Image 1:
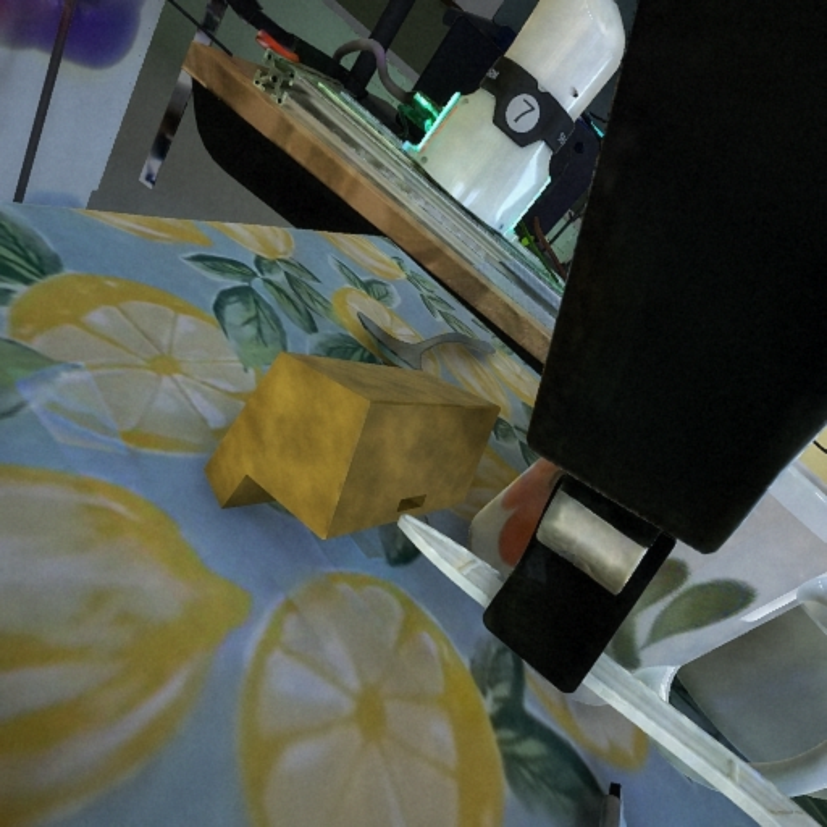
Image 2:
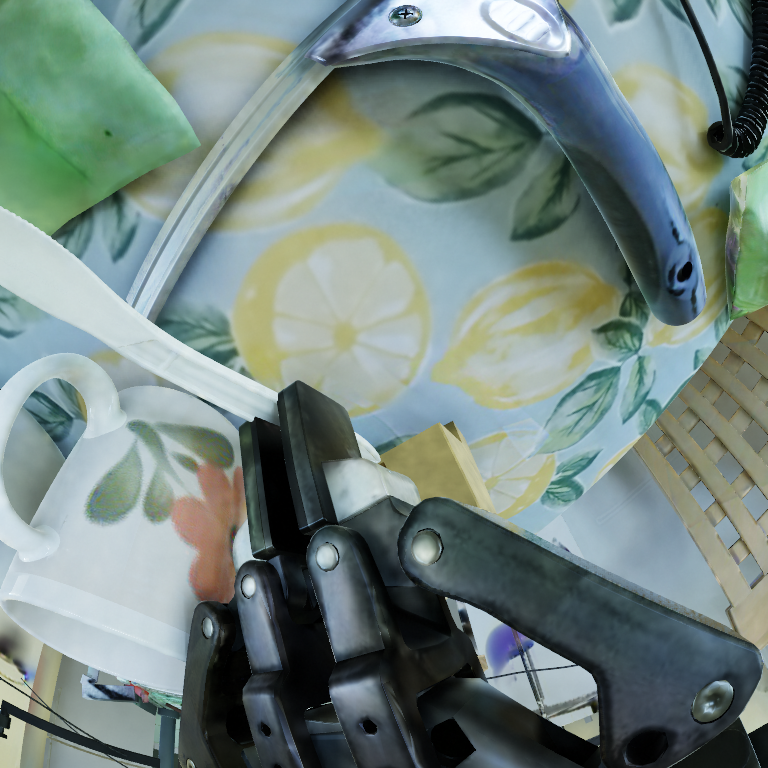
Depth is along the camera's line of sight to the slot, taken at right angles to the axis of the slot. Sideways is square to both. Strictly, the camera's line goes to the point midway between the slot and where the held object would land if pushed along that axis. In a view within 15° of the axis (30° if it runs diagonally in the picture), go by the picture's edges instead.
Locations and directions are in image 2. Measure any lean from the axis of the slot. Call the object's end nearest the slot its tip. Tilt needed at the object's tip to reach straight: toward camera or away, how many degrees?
Away, 6°
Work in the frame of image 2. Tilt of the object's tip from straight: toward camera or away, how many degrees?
Toward, 6°
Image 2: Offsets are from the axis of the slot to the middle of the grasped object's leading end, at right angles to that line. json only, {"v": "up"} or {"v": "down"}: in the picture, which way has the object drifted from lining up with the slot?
{"v": "up"}
